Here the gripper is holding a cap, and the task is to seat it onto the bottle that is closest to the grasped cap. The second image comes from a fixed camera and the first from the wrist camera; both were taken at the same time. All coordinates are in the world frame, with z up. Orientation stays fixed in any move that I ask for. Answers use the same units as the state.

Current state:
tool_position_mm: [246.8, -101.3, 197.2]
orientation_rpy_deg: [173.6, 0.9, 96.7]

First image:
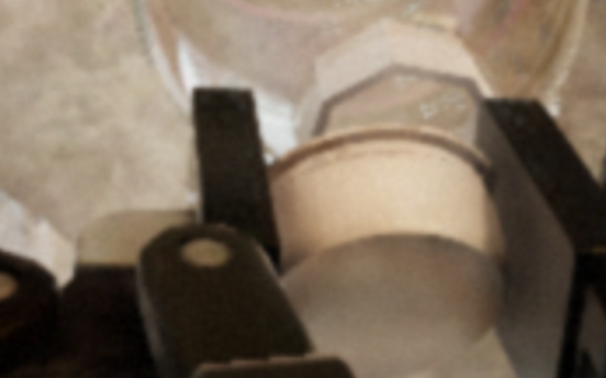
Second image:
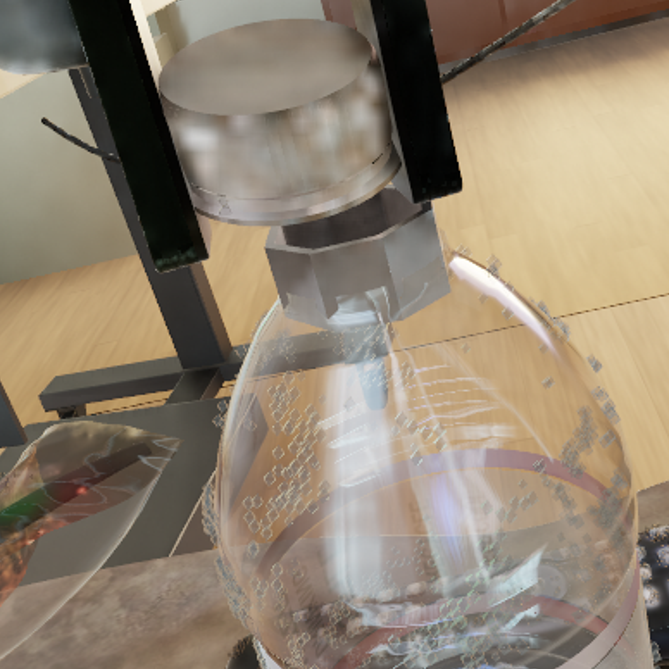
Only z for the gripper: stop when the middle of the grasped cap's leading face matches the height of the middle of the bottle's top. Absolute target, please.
[246.8, -101.3, 187.3]

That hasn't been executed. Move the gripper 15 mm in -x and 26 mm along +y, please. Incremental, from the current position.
[-15.0, 26.0, 0.0]
